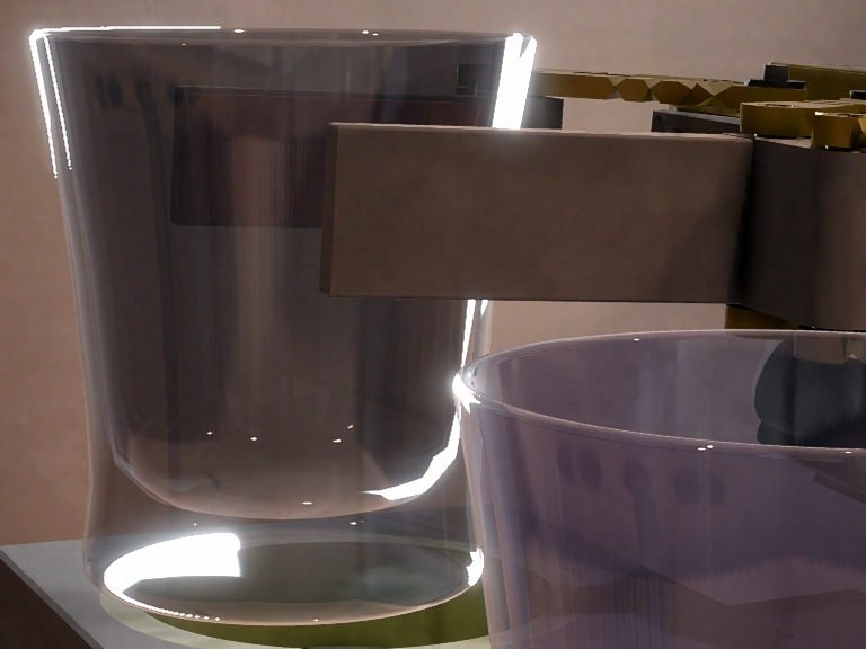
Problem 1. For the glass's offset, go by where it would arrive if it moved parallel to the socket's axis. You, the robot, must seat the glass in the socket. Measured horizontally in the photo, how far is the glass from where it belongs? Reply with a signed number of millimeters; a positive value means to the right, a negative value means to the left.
-9.4 mm
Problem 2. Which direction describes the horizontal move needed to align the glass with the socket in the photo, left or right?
Right
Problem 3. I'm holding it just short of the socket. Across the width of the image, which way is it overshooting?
To the left.
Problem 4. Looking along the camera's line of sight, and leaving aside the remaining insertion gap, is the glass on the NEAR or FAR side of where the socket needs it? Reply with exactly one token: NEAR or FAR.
FAR
